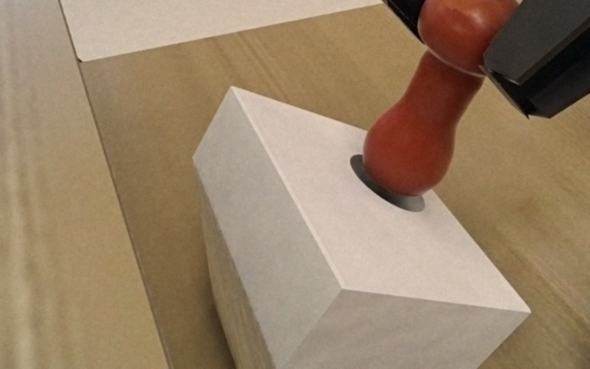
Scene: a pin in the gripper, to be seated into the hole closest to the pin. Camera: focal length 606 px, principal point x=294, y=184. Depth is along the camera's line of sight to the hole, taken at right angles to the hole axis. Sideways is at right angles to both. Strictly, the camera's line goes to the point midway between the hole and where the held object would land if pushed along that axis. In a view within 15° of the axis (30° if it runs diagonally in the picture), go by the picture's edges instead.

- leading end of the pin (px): x=396, y=171
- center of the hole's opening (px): x=387, y=182
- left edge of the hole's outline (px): x=351, y=156
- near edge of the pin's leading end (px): x=384, y=190
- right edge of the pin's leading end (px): x=429, y=191
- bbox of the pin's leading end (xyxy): [361, 147, 430, 198]
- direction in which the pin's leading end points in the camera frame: [-0.30, 0.72, 0.62]
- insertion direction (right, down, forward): [-0.49, 0.76, 0.42]
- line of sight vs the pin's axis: 56.6°
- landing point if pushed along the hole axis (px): x=388, y=182
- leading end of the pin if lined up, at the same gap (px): x=395, y=171
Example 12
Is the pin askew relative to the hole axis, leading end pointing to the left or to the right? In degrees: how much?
right, 6.0°
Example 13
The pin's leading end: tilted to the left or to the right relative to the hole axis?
right
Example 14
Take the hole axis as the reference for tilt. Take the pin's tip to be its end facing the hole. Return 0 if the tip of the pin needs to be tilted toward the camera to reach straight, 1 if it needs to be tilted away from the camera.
0
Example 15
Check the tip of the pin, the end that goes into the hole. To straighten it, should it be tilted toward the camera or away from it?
Toward the camera
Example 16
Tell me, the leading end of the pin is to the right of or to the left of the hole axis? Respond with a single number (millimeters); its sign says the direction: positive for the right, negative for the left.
0.2
